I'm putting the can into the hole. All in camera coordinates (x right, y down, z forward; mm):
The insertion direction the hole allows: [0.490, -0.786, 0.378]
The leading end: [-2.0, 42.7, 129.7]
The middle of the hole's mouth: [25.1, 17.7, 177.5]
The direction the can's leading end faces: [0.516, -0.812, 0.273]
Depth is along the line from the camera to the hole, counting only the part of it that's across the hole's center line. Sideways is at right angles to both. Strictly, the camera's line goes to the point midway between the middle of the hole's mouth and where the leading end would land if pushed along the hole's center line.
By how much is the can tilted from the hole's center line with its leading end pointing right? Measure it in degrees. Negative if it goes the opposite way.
+1.6

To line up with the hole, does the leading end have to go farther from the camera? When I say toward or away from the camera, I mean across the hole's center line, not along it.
Yes

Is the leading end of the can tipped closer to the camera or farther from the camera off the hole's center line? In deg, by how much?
6.2° closer
